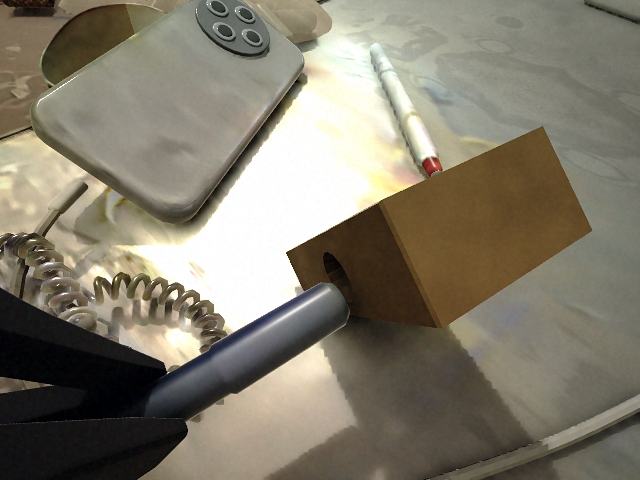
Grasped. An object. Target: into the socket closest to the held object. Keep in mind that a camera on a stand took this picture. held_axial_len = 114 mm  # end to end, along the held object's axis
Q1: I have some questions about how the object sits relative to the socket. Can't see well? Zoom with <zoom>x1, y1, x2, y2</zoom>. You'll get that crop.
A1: <zoom>150, 150, 440, 440</zoom>
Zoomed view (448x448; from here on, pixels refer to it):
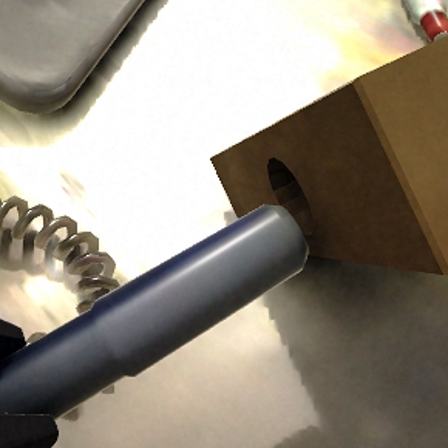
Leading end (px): (293, 230)
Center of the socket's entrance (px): (289, 196)
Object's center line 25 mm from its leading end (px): (167, 306)
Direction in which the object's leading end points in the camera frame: [0.85, -0.45, 0.28]
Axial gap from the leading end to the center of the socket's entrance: 2.5 mm
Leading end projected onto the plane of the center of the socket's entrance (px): (305, 224)
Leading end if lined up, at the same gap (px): (277, 202)
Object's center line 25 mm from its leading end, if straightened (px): (164, 301)

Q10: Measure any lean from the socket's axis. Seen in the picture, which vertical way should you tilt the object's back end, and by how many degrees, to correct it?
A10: Up, 2°

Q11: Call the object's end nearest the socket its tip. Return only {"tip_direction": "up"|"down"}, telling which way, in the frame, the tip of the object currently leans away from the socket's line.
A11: {"tip_direction": "up"}

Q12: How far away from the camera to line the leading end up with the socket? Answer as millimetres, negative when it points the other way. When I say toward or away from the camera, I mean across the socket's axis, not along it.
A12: 0.6

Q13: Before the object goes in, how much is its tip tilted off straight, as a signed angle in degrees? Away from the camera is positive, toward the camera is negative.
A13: -3°
